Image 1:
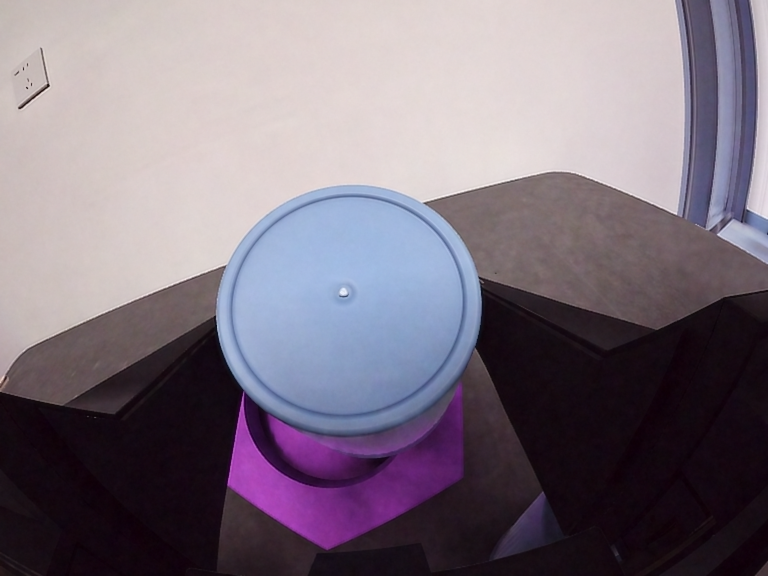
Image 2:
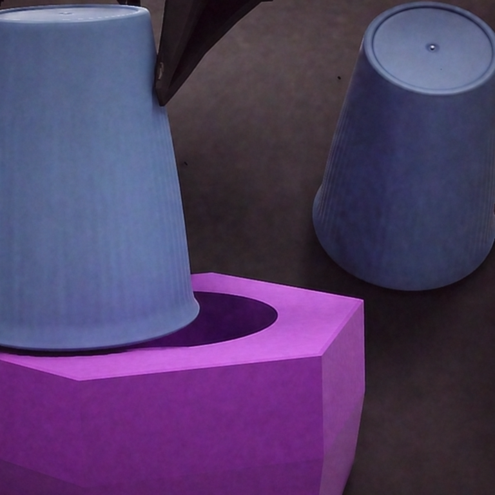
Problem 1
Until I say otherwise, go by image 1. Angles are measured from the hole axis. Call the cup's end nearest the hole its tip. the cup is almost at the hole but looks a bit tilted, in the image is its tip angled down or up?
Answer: its tip is angled down.

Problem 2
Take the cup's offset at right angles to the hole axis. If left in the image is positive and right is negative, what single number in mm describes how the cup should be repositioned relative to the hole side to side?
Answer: +22.5 mm

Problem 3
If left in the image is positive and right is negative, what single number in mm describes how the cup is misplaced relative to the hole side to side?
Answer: -22.5 mm

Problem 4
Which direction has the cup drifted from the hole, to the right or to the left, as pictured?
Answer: It has drifted to the right.

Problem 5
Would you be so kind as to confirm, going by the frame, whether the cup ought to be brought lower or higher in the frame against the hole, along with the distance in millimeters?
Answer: Lower, 15.1 mm
